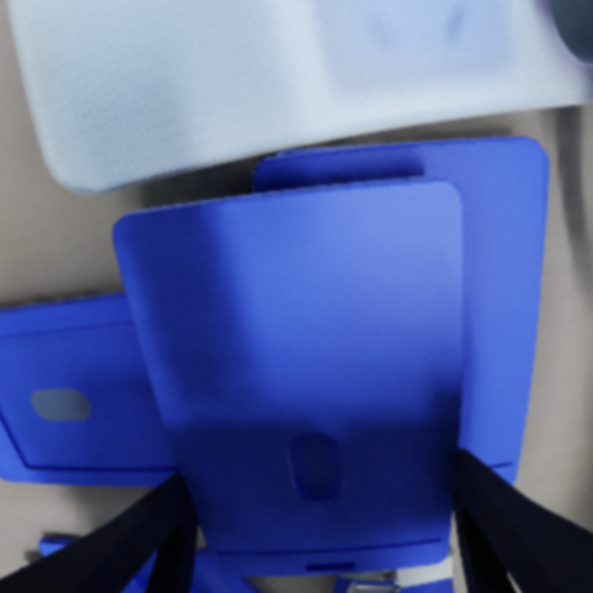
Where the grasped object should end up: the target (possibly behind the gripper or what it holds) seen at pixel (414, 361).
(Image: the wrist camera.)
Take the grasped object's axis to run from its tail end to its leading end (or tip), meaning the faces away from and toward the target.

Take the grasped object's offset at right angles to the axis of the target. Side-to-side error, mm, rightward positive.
-27 mm
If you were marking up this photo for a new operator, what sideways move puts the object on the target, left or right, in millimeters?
Right, 27 mm
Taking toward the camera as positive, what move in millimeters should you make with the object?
3 mm
